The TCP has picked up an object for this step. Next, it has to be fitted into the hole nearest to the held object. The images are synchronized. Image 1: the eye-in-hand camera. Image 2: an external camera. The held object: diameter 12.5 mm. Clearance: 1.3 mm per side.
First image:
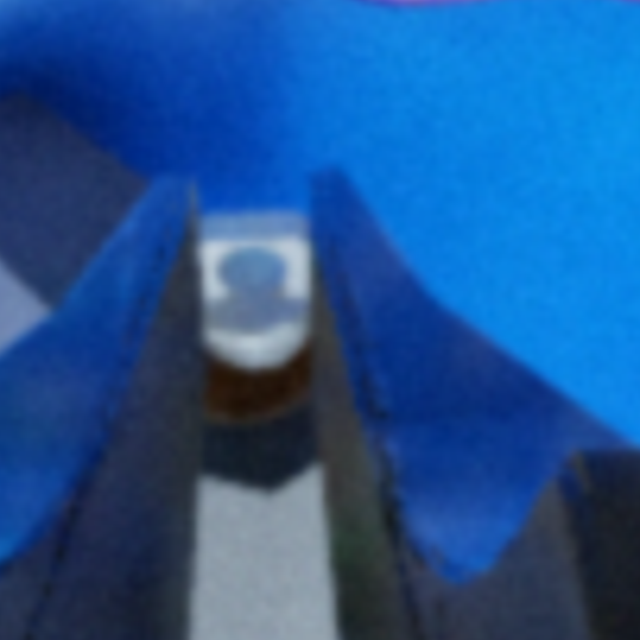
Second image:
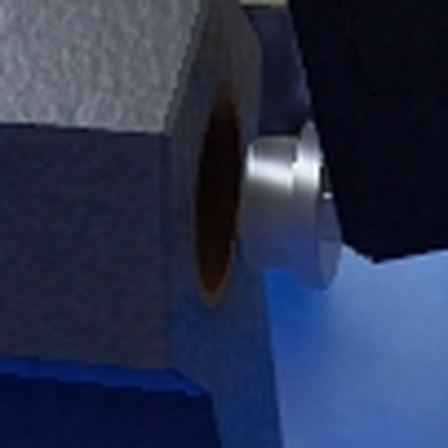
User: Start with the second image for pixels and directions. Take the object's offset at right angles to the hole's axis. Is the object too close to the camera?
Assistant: Yes.
